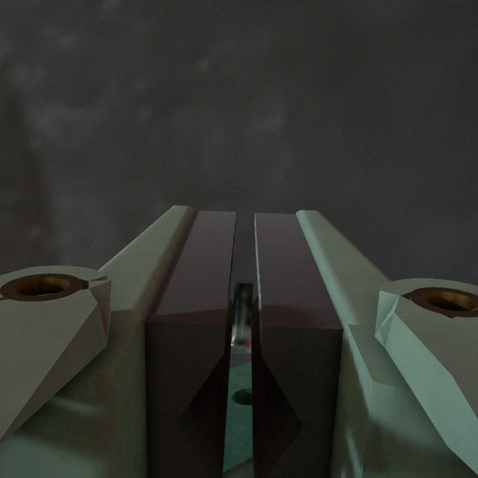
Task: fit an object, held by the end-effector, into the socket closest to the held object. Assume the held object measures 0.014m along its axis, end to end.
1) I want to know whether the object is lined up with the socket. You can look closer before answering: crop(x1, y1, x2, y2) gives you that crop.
crop(120, 240, 340, 460)
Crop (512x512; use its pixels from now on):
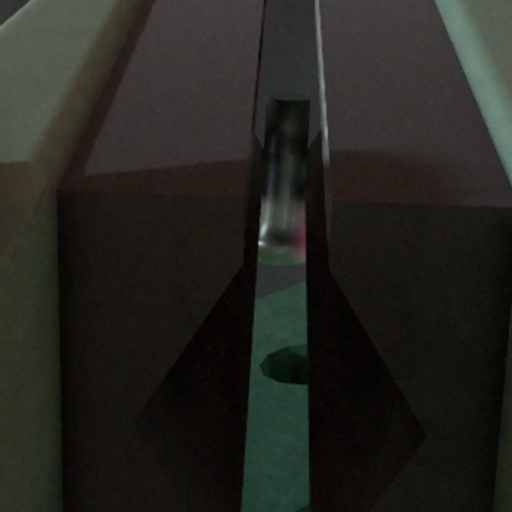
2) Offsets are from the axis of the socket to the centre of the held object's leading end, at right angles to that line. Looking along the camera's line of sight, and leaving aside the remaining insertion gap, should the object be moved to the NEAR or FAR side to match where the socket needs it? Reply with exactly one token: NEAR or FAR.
FAR
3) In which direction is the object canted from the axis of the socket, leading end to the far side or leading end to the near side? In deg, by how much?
1.4 degrees to the near side
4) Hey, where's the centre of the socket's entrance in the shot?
[308, 363]
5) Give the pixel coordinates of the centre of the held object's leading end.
[279, 258]
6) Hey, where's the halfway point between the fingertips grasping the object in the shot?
[287, 70]
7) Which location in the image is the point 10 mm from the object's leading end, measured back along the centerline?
[286, 139]
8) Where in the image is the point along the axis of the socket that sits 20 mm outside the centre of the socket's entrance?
[290, 132]
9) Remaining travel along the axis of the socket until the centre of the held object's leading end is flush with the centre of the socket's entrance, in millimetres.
10 mm
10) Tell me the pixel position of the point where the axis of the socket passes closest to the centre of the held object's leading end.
[300, 251]
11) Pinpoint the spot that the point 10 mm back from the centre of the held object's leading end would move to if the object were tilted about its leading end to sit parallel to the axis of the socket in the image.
[270, 140]
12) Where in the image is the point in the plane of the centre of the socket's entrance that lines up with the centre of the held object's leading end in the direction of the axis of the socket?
[288, 371]
